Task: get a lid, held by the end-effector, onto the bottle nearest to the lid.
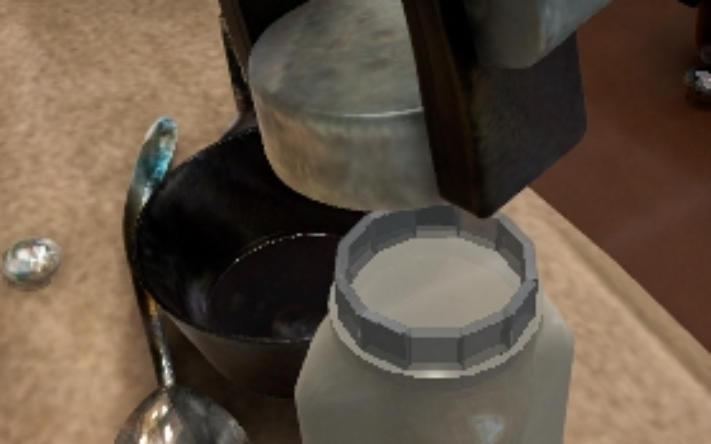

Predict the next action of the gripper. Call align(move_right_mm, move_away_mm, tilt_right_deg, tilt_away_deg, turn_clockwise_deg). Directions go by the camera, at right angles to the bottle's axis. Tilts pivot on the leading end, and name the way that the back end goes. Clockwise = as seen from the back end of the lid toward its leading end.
align(4.6, 6.0, 5, -2, 0)
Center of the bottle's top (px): [435, 261]
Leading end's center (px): [403, 130]
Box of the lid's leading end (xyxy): [266, 59, 542, 215]
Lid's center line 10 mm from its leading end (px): [394, 72]
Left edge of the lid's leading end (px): [266, 143]
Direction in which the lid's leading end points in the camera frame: [0.13, 0.78, 0.61]
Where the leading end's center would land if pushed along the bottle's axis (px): [408, 286]
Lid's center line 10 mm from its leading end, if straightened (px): [400, 73]
